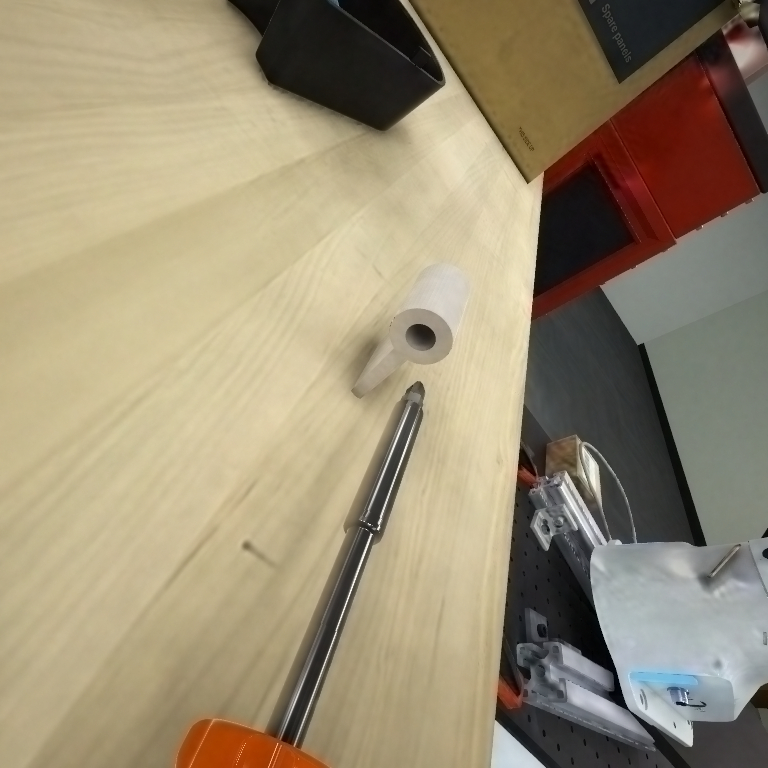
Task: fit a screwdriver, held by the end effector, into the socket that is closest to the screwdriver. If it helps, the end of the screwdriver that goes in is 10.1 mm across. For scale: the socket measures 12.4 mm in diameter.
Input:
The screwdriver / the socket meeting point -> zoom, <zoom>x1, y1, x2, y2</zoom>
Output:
<zoom>360, 300, 510, 450</zoom>
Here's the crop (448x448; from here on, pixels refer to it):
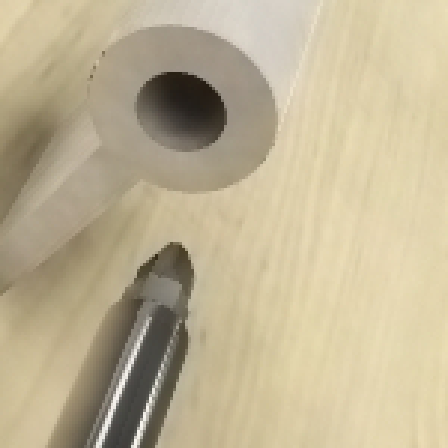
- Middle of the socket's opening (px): [180, 112]
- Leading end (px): [176, 250]
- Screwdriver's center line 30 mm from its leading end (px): [107, 428]
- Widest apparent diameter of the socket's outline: 93 px
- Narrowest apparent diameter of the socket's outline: 78 px
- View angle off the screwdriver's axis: 39°
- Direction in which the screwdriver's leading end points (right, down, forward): [0.29, -0.59, 0.75]
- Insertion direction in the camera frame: [0.29, -0.59, 0.75]
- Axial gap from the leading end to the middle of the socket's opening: 28 mm
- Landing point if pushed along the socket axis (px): [225, 127]
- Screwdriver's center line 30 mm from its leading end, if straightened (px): [106, 427]
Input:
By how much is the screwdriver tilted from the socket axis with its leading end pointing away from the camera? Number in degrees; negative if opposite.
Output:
0
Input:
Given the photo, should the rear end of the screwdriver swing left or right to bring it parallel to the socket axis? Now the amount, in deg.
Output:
0°
